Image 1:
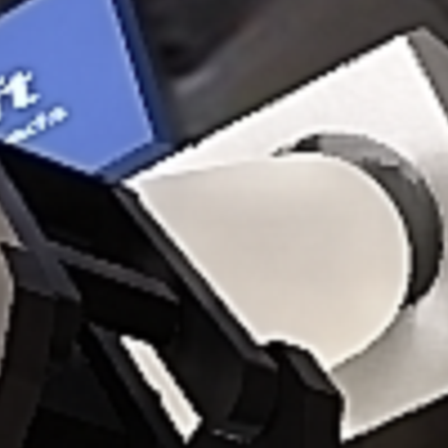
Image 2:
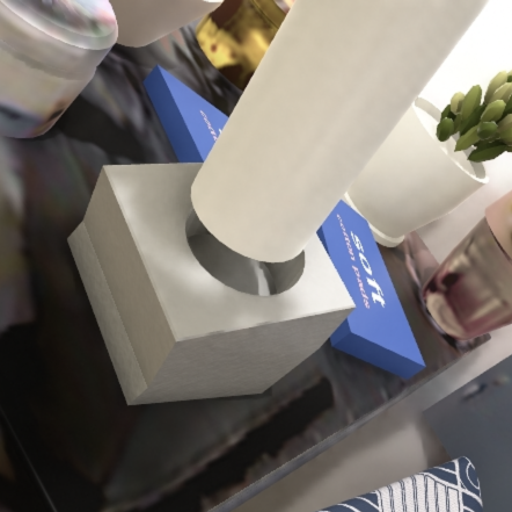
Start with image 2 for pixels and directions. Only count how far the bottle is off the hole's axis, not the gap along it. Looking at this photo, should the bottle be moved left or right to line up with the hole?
It should be moved right.
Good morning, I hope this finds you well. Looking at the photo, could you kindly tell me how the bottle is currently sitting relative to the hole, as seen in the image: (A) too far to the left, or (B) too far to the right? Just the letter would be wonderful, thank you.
A
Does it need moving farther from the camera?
No.
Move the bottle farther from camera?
No
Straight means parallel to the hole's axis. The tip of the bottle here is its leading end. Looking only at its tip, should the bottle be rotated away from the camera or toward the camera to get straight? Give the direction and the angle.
Away from the camera, 6.3°
